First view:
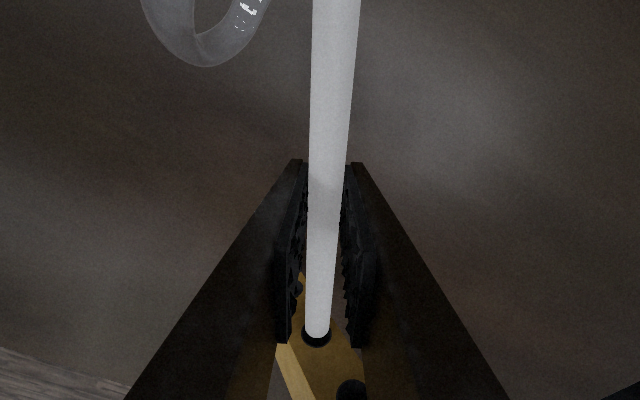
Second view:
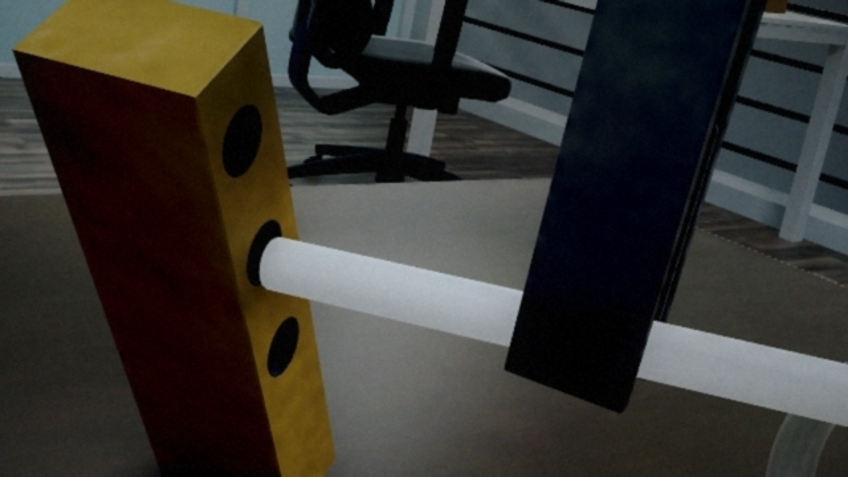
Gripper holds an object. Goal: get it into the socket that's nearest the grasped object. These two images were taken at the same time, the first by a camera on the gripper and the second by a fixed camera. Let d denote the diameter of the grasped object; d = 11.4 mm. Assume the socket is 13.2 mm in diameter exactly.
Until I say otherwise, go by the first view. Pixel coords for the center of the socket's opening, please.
(316, 333)

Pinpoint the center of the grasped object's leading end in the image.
(316, 327)

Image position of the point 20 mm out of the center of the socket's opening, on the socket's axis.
(318, 302)

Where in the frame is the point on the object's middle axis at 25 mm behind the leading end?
(319, 291)

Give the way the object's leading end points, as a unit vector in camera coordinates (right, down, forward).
[-0.04, 0.86, 0.52]

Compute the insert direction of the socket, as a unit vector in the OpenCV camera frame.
[-0.05, 0.89, 0.46]

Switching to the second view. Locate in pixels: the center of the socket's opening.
(264, 252)

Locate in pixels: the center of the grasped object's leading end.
(271, 262)

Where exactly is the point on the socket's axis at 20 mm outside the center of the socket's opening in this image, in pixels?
(348, 278)

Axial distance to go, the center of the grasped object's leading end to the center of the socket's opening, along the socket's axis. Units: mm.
2 mm

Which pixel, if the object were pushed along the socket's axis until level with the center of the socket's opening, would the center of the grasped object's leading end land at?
(263, 260)

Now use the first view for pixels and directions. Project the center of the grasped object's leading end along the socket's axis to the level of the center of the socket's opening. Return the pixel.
(316, 329)

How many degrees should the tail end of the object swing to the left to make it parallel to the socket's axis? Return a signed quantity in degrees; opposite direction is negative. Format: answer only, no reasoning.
0

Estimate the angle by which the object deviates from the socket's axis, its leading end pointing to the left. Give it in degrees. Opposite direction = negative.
0

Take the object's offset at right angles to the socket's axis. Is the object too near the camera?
No

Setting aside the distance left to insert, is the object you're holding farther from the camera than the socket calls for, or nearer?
Farther

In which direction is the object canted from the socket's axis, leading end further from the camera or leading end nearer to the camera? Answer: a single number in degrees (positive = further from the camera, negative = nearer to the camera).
4

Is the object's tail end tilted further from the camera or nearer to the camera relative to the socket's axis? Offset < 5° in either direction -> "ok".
ok
